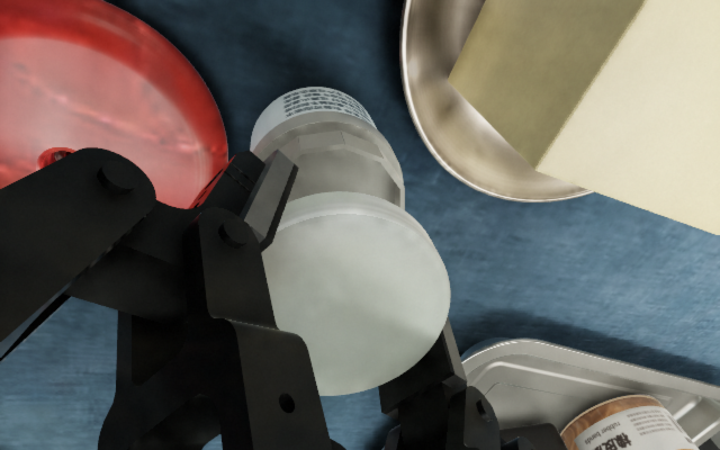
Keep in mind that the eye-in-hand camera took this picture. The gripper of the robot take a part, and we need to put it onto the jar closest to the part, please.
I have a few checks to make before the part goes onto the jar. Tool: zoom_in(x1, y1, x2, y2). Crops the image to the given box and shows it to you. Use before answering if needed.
zoom_in(160, 90, 520, 450)
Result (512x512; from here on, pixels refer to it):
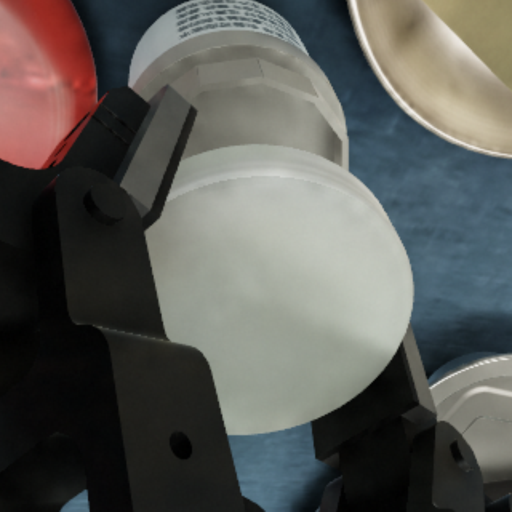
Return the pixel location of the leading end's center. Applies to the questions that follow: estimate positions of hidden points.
(250, 281)
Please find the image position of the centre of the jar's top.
(243, 178)
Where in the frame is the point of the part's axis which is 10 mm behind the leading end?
(256, 317)
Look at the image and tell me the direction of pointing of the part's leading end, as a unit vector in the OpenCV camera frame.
[-0.14, -0.47, 0.87]
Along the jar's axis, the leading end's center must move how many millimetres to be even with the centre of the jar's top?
28 mm
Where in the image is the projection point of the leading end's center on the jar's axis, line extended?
(264, 269)
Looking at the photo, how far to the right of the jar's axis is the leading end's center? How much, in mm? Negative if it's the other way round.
-3
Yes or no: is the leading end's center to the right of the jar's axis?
No
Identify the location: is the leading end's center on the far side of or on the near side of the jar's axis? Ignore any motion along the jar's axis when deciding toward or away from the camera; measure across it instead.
Far side
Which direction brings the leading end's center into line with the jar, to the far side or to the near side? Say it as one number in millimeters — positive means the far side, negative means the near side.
-2
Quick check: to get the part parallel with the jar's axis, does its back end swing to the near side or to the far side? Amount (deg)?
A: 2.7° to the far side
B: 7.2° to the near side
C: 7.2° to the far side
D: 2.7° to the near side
C
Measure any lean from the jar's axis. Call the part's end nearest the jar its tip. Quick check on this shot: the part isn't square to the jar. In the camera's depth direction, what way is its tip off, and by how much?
Away from the camera, 7.2°
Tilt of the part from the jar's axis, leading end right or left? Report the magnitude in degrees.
1.1° right
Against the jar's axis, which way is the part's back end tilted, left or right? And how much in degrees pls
1.1° left
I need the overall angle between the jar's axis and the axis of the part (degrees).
7.3
